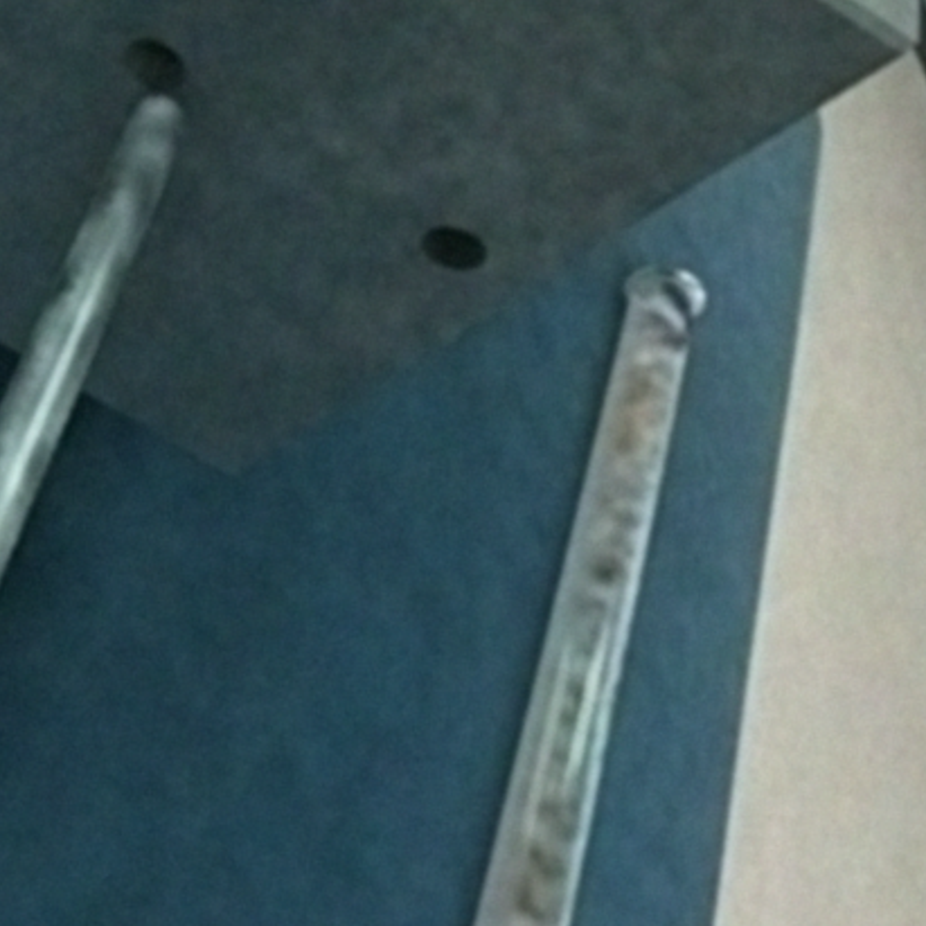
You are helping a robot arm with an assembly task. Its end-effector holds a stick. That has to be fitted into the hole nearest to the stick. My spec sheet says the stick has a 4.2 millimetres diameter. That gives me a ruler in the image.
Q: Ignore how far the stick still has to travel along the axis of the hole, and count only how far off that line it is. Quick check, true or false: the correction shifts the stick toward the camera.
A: True
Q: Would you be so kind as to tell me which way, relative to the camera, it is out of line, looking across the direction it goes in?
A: Away from the camera
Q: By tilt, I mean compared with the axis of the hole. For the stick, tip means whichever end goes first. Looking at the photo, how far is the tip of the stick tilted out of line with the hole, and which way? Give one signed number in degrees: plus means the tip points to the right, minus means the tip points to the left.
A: -4°
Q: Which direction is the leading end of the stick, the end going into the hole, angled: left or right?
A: left
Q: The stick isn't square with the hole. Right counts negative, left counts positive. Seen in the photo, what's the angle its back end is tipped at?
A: -4°
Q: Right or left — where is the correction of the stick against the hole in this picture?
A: Left
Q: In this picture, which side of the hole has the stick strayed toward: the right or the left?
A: It has strayed toward the right.
